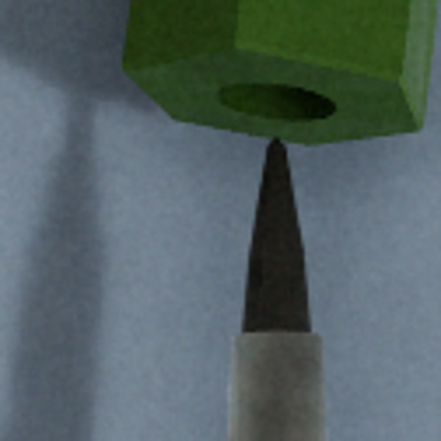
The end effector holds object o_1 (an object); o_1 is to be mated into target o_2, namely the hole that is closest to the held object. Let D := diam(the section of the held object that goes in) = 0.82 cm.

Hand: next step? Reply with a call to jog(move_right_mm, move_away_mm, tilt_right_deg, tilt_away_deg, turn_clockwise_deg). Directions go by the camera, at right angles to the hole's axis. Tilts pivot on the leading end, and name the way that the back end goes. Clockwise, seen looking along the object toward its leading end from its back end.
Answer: jog(-0.3, 4.3, -7, 1, 0)
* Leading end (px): (276, 134)
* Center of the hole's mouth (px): (276, 102)
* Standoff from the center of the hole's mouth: 4 mm
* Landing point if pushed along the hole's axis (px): (282, 88)
